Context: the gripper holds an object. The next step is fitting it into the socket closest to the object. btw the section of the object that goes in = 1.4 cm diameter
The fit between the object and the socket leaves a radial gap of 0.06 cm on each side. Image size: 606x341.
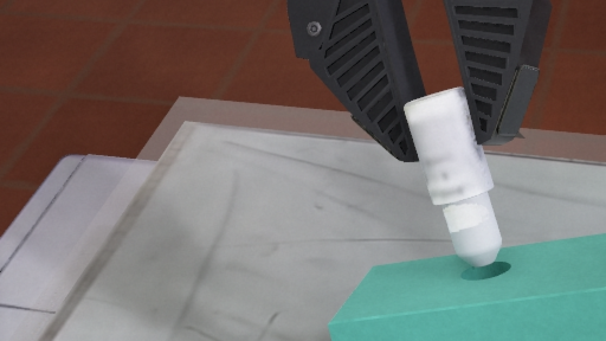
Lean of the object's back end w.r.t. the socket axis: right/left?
left
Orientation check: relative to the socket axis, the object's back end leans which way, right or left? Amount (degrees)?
left, 4°
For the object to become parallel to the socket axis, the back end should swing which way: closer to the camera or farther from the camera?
closer
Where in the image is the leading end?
(484, 264)
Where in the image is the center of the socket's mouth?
(485, 270)
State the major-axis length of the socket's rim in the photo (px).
52 px
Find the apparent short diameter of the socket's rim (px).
16 px
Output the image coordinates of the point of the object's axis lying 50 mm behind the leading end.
(435, 101)
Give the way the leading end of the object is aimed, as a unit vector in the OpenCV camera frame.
[0.30, 0.95, 0.08]
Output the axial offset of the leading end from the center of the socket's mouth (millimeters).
1.9 mm
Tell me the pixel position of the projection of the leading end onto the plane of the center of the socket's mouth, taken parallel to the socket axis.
(485, 270)
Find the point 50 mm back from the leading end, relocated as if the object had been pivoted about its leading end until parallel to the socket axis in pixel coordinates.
(446, 101)
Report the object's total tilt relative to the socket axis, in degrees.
8°
